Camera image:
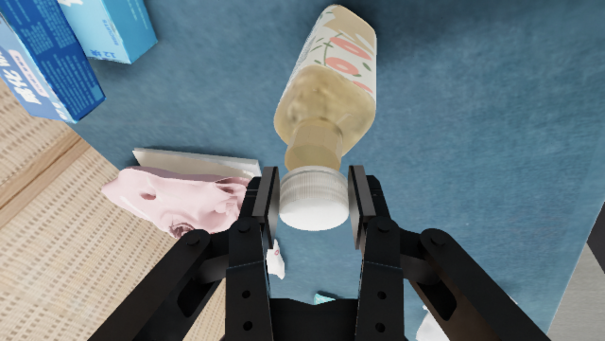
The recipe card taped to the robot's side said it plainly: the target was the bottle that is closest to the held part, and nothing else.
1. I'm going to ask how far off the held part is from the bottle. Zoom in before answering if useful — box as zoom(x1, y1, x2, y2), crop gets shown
zoom(250, 130, 390, 270)
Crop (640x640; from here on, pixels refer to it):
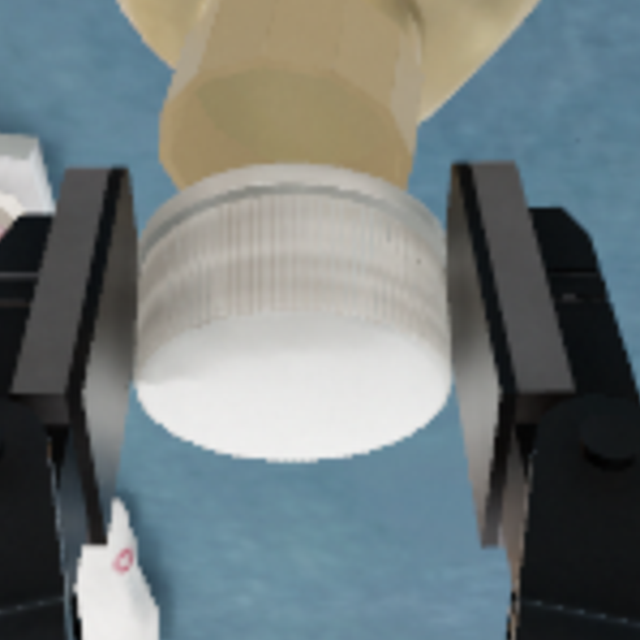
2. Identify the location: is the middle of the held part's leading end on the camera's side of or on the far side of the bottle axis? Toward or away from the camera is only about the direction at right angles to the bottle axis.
Far side
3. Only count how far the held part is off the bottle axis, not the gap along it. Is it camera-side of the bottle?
No.
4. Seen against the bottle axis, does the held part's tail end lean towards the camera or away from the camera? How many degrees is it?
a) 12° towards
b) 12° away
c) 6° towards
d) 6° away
d
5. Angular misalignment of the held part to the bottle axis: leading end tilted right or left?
Left
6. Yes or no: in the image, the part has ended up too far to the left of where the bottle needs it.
No
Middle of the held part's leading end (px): (291, 258)
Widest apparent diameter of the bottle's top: 256 px
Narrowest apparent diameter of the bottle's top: 182 px
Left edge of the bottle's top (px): (156, 131)
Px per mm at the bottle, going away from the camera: 5.7
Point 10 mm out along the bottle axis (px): (269, 216)
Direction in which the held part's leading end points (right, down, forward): [0.02, -0.79, 0.61]
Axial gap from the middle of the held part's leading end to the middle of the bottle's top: 10.1 mm
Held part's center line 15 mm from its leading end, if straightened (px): (270, 356)
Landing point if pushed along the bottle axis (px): (303, 199)
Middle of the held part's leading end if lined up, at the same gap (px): (269, 217)
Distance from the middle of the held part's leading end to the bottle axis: 7.3 mm
